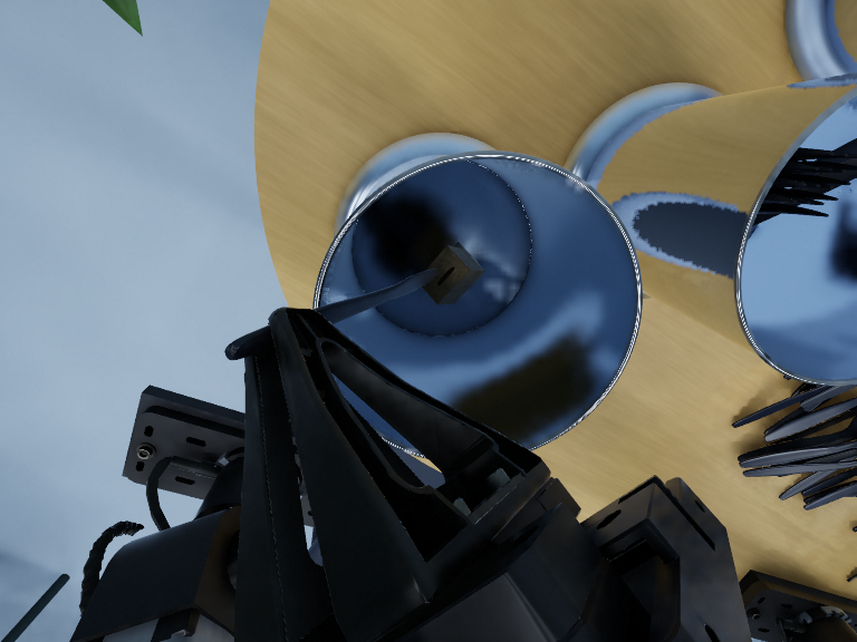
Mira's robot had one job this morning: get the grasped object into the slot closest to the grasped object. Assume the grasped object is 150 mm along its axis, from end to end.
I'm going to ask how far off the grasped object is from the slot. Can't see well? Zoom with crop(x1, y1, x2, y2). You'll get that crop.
crop(370, 210, 490, 330)
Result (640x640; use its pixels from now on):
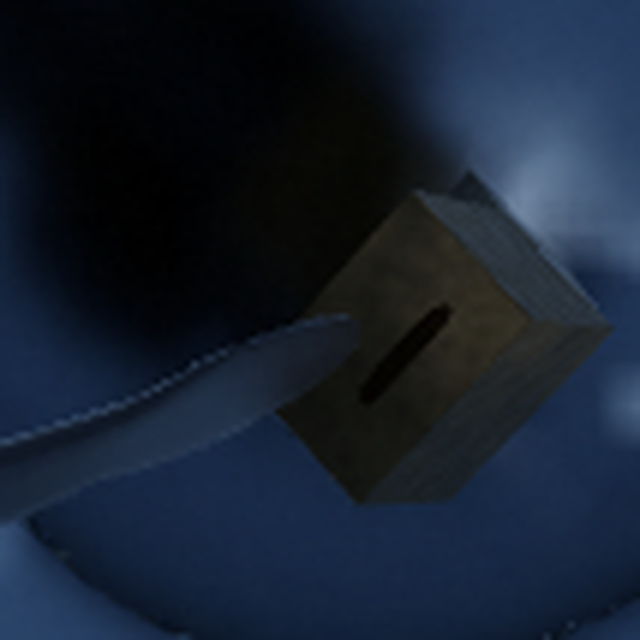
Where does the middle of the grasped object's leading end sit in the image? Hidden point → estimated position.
(342, 353)
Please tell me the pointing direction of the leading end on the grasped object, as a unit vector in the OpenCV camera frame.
[0.33, -0.21, 0.92]
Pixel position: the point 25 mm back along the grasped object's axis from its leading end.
(258, 382)
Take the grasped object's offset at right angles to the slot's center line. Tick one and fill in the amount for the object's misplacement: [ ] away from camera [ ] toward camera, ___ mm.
Away from camera, 1.6 mm
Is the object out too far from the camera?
Yes
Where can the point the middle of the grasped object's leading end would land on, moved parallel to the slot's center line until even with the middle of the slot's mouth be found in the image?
(390, 356)
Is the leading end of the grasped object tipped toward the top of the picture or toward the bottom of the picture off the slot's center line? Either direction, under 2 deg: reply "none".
Up
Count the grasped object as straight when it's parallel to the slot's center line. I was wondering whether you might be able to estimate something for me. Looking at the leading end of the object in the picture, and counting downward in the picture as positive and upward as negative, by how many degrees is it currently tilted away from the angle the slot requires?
-8°
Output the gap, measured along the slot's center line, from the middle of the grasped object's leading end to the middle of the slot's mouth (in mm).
11.6
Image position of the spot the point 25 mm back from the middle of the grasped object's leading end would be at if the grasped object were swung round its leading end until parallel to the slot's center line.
(225, 344)
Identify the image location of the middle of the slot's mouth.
(403, 353)
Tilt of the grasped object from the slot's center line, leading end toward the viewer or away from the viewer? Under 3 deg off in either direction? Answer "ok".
Away
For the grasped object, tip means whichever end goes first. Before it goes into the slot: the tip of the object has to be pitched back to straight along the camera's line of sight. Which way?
Toward the lens
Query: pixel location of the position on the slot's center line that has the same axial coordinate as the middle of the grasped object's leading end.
(356, 349)
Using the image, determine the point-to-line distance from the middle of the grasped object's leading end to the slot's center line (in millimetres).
1.6
